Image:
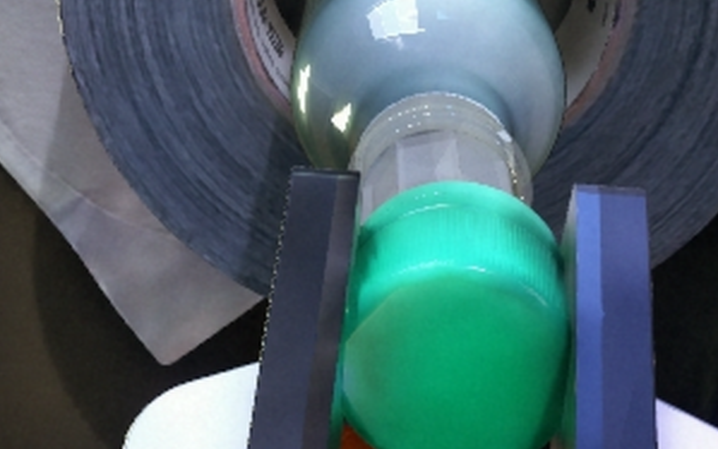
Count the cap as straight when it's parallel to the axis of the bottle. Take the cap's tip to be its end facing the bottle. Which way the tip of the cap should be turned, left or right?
It should be turned to the left.
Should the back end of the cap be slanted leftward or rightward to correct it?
It should be slanted rightward.
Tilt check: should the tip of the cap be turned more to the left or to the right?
left
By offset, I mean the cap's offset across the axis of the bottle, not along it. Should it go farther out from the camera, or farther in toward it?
Farther out from the camera, 2.0 mm.
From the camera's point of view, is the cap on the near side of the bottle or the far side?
The near side.
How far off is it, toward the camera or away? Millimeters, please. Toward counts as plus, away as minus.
+2.0 mm
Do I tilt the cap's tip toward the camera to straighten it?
No.
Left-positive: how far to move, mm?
0.8 mm
